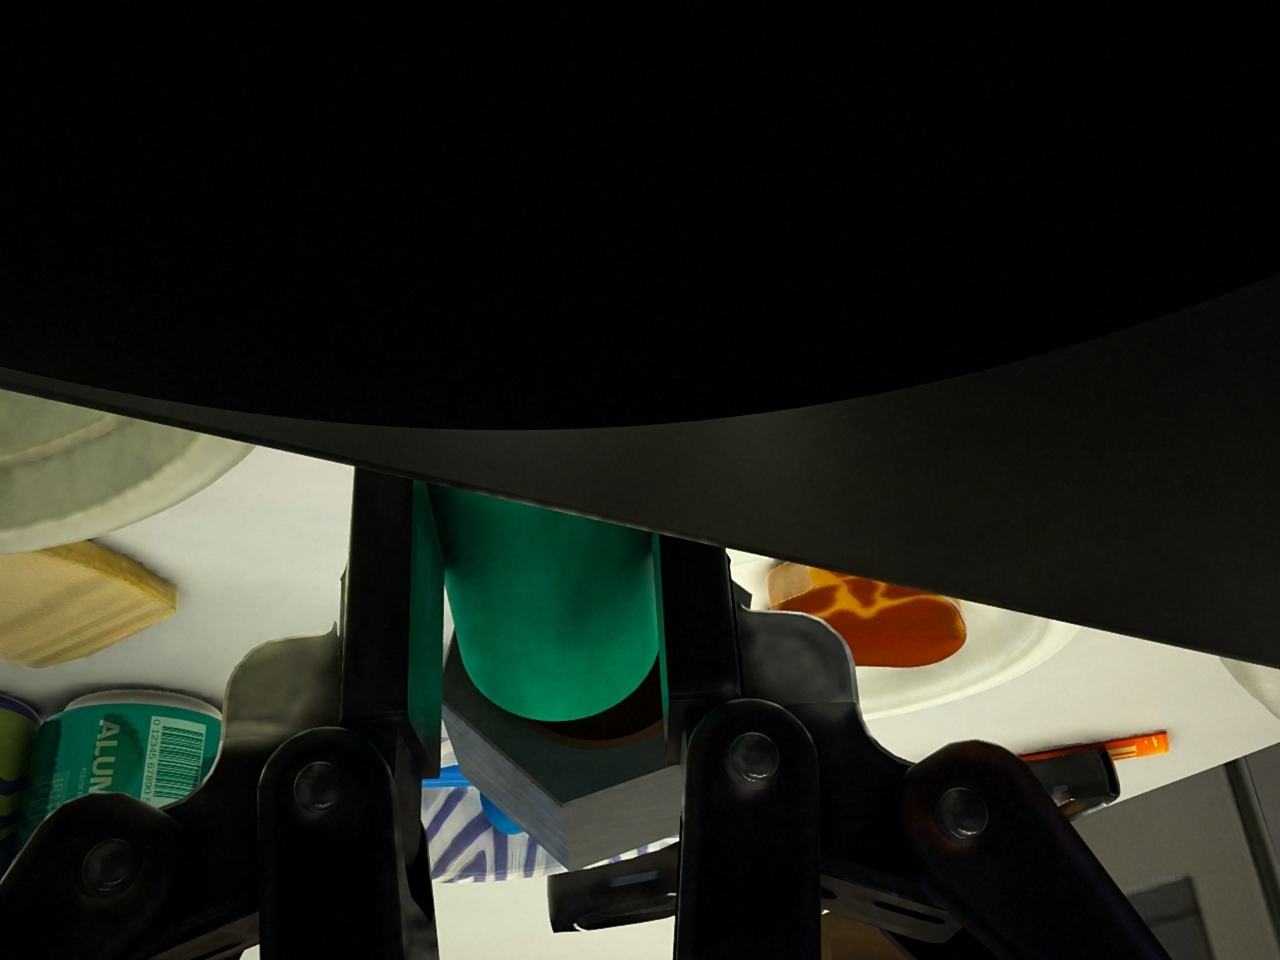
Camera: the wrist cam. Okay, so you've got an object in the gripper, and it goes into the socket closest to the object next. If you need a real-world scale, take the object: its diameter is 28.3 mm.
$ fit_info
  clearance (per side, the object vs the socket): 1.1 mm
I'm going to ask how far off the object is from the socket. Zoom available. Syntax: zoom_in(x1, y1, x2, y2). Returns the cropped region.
zoom_in(310, 410, 740, 840)
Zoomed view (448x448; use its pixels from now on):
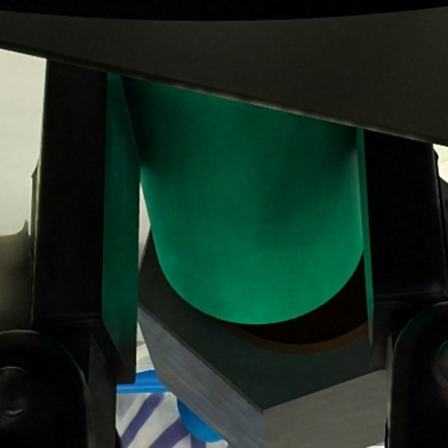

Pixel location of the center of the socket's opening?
(299, 242)

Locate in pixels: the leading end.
(261, 233)

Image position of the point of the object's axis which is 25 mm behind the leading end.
(247, 119)

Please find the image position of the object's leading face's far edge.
(257, 149)

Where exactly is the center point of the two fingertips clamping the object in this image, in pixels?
(237, 23)

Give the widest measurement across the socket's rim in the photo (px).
210 px

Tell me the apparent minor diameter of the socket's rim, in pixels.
194 px

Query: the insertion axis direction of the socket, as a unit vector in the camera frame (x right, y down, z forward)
[-0.02, 0.51, 0.86]

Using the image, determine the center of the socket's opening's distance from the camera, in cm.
19.0 cm

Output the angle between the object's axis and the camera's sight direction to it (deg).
33°

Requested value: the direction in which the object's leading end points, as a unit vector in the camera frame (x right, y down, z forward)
[0.02, 0.64, 0.76]

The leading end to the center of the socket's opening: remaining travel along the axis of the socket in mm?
12 mm

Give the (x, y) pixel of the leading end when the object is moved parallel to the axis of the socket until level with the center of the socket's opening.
(264, 267)

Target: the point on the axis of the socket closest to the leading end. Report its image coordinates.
(298, 207)

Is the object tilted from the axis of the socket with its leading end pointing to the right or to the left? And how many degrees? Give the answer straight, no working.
right, 1°

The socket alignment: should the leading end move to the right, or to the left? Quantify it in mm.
right, 5 mm

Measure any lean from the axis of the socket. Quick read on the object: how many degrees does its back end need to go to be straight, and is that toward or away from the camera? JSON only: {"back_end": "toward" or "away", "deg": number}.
{"back_end": "toward", "deg": 10}

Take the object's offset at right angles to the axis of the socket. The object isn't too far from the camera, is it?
No, it isn't.

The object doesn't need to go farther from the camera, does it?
Yes, it does.
